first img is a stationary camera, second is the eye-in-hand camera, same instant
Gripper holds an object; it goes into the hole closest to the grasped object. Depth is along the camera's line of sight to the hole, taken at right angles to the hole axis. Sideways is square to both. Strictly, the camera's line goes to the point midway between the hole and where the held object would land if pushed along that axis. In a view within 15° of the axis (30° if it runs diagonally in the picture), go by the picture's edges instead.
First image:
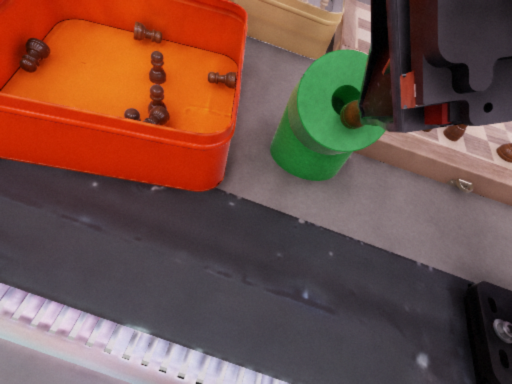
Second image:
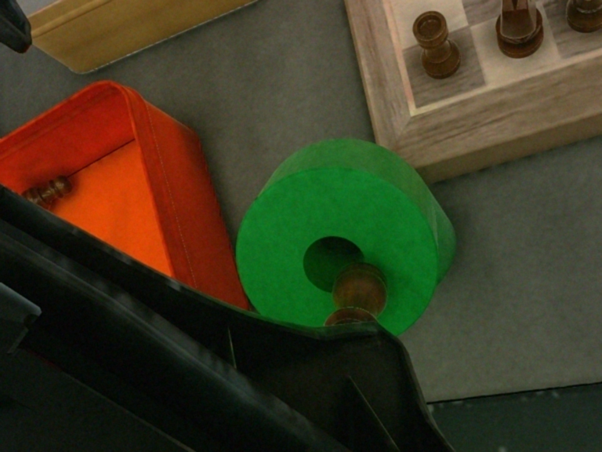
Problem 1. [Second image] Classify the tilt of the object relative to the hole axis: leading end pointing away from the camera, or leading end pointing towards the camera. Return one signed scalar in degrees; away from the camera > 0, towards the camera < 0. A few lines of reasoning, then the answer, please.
If it were straight, the object would be seen about 29° from end-on
It's seen about 29° from end-on
Its tail end leans 29 - 29 = 0°
=> 0

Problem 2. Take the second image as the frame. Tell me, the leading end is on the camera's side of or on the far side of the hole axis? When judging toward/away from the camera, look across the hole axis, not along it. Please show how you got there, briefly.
The second image: leading end at [361, 285], hole at [334, 265]
The first image: leading end at [352, 116], hole at [346, 101]
Let g be the gap along the axis, d the offset away from the second image's camera, and s the offset to the right in the second image
s ≈ 10.3 mm
In the second image it looks 4.0 mm out along the axis: 0.46 g + 0.88 d - 0.05 s = 4.0
In the first image it looks -1.6 mm out along the axis: 0.4 g - 0.9 d + 0.14 s = -1.6
Solving: g = 1.8 mm, d = 4.2 mm
=> Far side
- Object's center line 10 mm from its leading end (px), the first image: [358, 113]
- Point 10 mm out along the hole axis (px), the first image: [352, 97]
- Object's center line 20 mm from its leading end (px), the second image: [355, 316]
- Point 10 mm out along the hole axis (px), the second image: [330, 279]
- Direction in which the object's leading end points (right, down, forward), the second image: [0.18, -0.39, 0.90]
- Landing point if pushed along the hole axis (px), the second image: [361, 282]
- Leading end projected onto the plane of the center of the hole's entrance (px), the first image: [351, 116]

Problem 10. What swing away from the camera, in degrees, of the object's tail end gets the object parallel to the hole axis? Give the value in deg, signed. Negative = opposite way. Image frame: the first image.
0
